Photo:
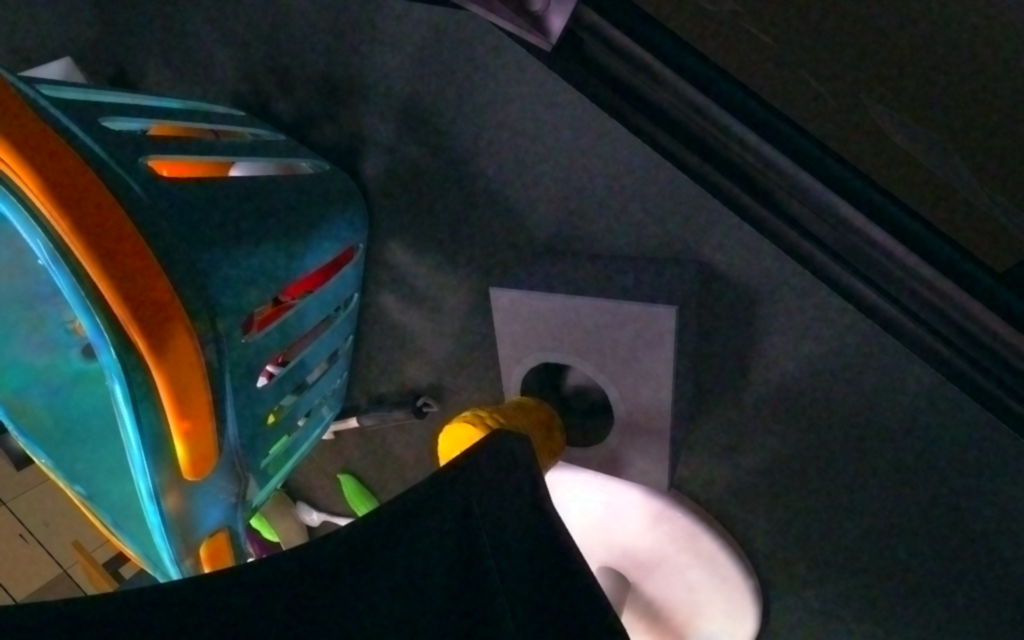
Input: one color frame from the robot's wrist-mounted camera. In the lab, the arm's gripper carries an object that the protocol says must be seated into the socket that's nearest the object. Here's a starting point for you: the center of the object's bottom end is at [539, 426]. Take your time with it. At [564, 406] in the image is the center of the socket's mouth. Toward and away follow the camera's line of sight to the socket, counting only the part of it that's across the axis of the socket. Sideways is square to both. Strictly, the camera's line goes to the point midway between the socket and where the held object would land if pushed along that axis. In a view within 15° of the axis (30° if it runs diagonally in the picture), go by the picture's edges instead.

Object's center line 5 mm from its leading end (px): [531, 432]
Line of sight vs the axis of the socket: 43.6 degrees
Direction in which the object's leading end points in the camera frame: [0.64, -0.28, 0.71]
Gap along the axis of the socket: 0.4 cm
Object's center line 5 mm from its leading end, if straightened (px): [533, 434]
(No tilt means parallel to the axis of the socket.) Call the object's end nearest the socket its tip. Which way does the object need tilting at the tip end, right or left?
Left
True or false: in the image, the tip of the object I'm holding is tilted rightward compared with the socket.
True
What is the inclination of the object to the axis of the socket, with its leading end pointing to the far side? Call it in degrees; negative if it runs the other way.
+0.9
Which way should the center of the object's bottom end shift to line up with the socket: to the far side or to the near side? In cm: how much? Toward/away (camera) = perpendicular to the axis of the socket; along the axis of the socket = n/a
Near side, 1.3 cm
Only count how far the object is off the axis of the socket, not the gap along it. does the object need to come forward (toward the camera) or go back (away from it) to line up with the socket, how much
forward, 13 mm
